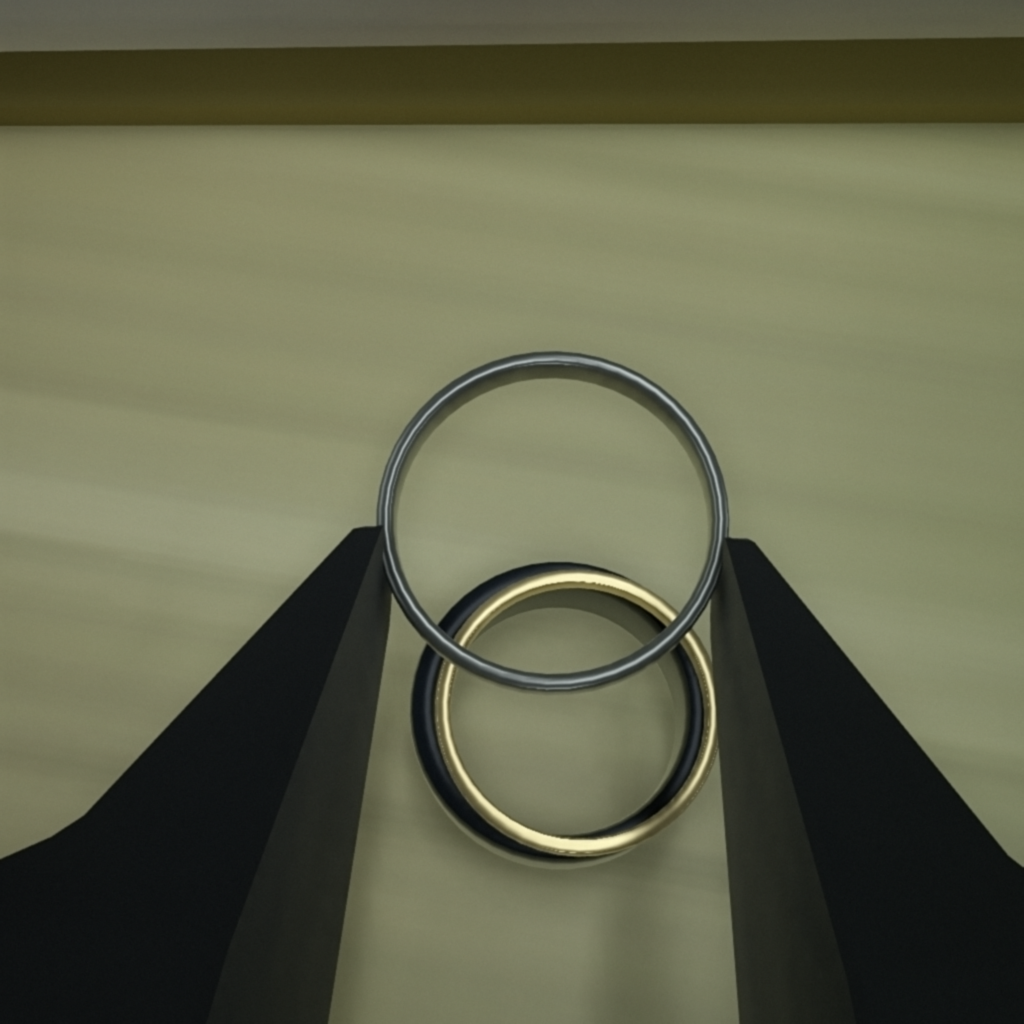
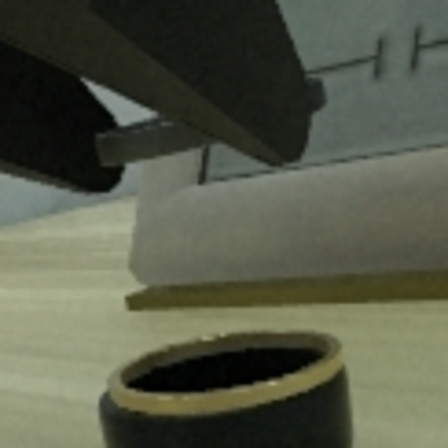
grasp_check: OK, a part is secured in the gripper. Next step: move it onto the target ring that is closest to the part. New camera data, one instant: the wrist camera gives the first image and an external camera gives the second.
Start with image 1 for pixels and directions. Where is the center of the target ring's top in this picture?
(578, 704)

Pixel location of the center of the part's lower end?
(551, 523)

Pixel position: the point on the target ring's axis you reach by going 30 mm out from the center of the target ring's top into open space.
(610, 580)

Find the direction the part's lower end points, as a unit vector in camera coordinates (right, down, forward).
[0.03, 0.27, 0.96]

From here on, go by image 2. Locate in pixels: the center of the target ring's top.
(223, 357)

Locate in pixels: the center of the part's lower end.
(213, 134)

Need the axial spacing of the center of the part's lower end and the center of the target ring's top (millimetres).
18.5

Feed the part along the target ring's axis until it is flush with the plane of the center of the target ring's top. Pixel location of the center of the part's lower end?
(244, 335)

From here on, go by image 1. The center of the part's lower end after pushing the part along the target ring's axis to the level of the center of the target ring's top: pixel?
(544, 609)

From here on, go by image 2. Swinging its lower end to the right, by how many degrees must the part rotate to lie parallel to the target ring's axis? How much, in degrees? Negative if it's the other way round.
-4.4

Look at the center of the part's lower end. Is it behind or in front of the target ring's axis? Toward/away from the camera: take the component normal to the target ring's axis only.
behind

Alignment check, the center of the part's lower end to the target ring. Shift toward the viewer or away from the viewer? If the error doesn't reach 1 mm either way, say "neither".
toward

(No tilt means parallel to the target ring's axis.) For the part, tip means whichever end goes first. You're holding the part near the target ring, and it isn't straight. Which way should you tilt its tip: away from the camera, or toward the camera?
toward
